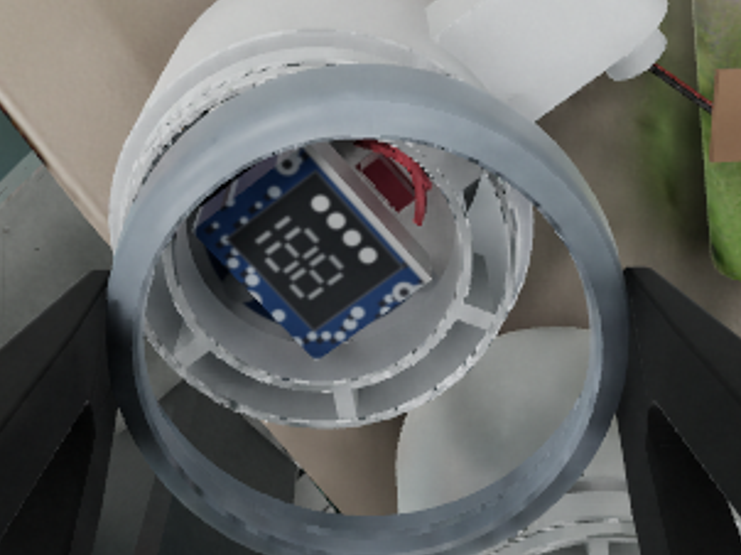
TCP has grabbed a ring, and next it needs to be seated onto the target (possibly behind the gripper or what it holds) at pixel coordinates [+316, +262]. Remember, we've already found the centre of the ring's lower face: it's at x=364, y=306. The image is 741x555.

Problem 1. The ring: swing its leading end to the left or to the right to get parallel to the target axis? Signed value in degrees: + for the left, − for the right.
0
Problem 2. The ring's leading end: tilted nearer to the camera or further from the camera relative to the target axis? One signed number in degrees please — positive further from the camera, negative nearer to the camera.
4
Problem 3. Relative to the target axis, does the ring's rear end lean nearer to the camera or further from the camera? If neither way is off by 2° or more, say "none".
Nearer
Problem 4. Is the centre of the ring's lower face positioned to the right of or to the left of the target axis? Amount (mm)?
Right, 6.1 mm
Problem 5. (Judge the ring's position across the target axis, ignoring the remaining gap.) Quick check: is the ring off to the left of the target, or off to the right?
It's off to the right.
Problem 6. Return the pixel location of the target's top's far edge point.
x=311, y=432
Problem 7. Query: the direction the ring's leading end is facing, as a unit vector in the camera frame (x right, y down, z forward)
[0.03, -0.21, 0.98]
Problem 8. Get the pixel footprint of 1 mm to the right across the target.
7.8
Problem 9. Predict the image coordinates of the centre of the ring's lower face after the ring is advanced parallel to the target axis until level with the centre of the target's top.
x=364, y=265
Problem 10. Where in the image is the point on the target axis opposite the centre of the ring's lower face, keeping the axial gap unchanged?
x=313, y=302
